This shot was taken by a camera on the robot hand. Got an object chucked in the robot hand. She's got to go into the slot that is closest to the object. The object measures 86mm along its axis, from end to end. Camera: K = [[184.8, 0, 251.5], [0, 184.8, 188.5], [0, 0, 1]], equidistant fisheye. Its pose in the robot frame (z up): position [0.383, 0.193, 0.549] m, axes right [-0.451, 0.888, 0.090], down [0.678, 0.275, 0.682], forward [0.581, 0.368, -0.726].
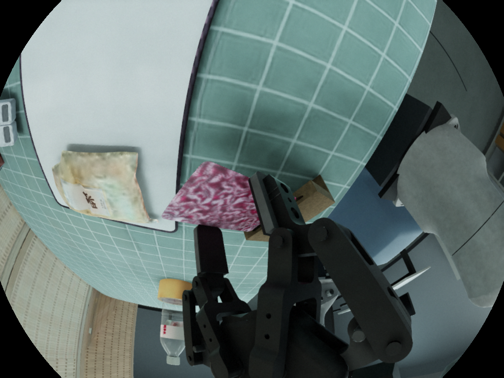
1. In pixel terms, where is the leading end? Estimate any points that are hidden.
[271, 216]

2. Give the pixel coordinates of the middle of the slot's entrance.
[275, 213]

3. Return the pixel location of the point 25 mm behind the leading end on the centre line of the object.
[252, 211]

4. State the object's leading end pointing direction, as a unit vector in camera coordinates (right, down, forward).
[0.67, 0.24, 0.70]

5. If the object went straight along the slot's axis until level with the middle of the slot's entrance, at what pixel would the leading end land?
[276, 217]

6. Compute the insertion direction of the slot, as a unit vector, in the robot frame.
[0.26, 0.93, -0.27]

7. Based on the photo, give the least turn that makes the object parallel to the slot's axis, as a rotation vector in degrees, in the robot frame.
[1, 0, 0]

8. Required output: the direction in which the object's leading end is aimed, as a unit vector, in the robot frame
[0.27, 0.92, -0.28]

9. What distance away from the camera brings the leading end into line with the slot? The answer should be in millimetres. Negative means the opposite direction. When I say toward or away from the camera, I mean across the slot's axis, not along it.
2

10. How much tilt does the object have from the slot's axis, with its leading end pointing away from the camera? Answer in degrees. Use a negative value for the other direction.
1

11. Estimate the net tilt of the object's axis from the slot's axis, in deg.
1
